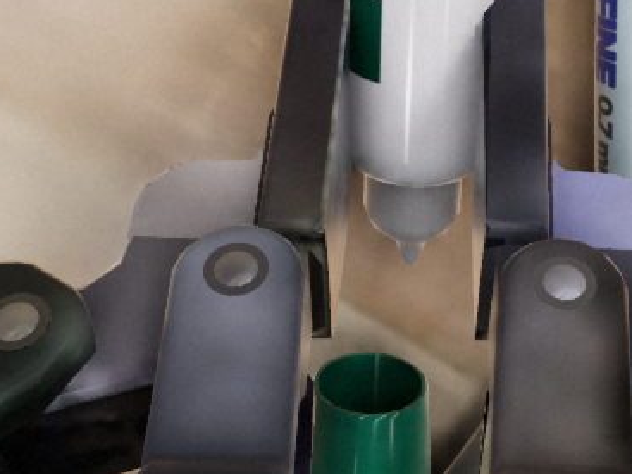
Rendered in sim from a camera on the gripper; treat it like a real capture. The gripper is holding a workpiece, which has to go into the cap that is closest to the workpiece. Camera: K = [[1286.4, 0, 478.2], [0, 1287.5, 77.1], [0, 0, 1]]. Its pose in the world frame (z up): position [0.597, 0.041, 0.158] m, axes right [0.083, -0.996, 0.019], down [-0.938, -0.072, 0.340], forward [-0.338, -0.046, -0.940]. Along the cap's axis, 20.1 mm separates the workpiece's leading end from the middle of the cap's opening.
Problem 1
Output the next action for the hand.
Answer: Swing the workpiece's back end 5 degrees away from the camera, pivoting on its leading end. Move the workpiece 4.0 mm left and 3.0 mm away from the camera. Then push it straight in.
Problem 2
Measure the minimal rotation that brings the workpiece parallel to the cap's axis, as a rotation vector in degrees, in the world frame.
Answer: [0, 5, -1]
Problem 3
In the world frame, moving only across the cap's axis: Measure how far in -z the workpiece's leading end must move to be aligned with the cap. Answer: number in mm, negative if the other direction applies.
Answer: 2.9
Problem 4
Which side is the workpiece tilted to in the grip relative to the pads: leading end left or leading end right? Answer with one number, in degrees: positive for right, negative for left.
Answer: -1
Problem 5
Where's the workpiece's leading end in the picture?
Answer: (409, 262)
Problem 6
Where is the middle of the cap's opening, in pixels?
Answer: (370, 383)
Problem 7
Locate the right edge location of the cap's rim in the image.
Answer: (423, 386)
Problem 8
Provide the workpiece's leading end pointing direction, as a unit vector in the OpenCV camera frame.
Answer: [-0.07, 0.90, 0.42]
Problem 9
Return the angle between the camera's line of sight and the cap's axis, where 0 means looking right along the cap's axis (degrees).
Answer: 56
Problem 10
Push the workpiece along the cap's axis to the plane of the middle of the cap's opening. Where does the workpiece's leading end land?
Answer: (399, 397)
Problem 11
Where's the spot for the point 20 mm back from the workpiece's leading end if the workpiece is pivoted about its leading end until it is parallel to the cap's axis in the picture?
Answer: (420, 116)
